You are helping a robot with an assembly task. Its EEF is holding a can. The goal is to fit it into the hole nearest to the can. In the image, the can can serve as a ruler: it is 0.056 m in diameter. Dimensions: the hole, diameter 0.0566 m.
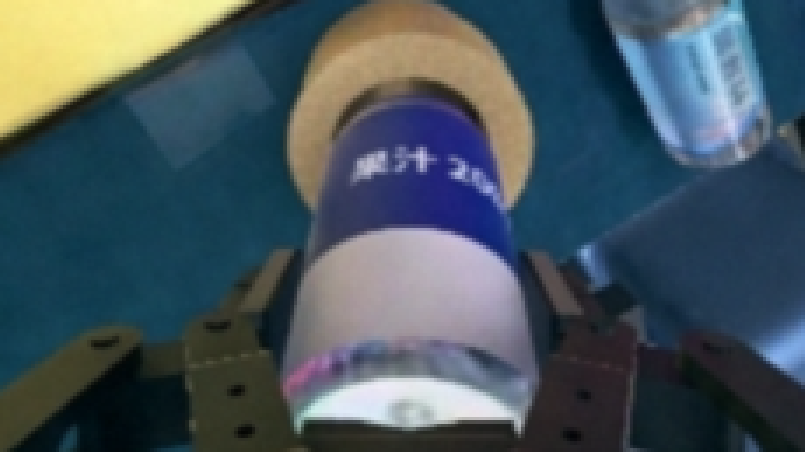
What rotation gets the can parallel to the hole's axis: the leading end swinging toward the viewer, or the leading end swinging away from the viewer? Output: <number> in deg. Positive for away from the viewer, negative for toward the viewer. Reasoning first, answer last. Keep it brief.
Leading end at [411, 156]
50 mm back along its center line: [410, 264]
If it were straight, that would be at [414, 239]
The difference has a component of 26.6 px away from the viewer
At about 3.14 px/mm, that's 26.6 / 3.14 = 8.5 mm
Its rear end leans asin(8.5 / 50) = 10° that way, so its leading end points toward the viewer
=> +10

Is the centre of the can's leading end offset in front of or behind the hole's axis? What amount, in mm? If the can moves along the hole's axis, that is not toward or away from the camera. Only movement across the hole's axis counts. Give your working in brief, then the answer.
Leading end at [411, 156], hole at [410, 153]
Gap along the axis ≈ 8.0 mm
Pushed straight in, it lands at [411, 146]
Its miss has a component of 6.7 px toward the viewer
Scale that way ≈ 2.55 px/mm
Offset = 6.7 / 2.55 = 2.6 mm
=> in front, 2.6 mm
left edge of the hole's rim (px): [331, 155]
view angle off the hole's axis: 26°
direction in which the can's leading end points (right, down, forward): [0.01, -0.53, 0.85]
